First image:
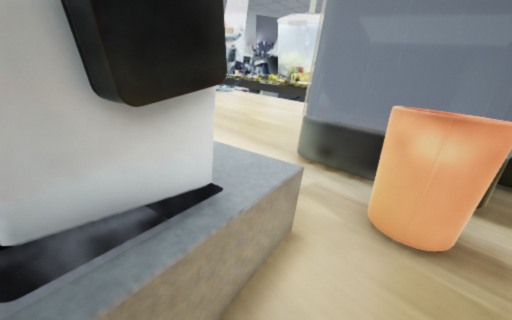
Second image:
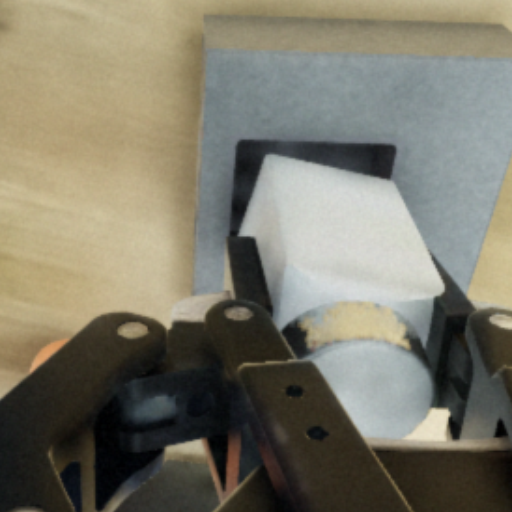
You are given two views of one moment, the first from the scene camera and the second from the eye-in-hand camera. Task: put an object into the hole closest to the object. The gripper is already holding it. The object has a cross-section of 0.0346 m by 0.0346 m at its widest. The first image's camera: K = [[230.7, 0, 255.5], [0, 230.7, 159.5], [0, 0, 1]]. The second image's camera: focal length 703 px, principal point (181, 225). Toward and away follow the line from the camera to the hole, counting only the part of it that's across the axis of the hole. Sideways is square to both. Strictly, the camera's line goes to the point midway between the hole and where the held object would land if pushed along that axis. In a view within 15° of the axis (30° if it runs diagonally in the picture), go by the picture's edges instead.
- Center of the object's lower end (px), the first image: (106, 177)
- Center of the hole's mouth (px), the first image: (98, 189)
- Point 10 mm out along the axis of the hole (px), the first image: (93, 146)
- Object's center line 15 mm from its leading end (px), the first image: (98, 111)
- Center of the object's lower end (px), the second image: (309, 221)
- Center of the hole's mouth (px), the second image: (307, 209)
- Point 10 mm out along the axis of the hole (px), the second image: (312, 230)
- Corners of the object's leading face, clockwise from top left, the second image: (265, 150), (395, 179), (347, 284), (229, 260)
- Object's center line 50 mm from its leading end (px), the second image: (341, 350)
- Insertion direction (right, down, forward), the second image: [0.02, -0.55, 0.83]
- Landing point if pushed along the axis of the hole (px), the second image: (308, 217)
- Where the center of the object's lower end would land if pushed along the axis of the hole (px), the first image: (107, 185)
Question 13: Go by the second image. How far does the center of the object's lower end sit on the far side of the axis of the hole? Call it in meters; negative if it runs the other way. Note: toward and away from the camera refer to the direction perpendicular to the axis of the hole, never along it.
+0.0023
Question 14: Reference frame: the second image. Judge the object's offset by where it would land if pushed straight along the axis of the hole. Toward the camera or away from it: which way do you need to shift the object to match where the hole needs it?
Toward
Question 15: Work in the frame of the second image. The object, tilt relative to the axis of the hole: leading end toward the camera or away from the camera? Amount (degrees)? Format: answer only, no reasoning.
Away, 1 degree
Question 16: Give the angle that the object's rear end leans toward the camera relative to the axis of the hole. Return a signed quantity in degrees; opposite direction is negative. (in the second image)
+1
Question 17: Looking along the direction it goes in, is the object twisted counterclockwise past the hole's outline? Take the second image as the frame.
No.
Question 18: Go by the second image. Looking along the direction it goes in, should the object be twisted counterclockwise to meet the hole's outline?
Yes.
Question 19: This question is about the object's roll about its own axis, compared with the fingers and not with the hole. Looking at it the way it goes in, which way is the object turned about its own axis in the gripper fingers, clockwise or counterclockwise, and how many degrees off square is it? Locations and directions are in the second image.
12° clockwise
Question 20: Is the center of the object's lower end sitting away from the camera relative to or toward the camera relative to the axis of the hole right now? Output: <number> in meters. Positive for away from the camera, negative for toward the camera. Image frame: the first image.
+0.0014
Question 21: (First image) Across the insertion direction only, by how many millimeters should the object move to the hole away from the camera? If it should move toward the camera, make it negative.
-1.4 mm
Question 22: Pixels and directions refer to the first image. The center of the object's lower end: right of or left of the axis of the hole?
Right
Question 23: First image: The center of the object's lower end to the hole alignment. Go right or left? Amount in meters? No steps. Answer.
Left, 0.0019 m
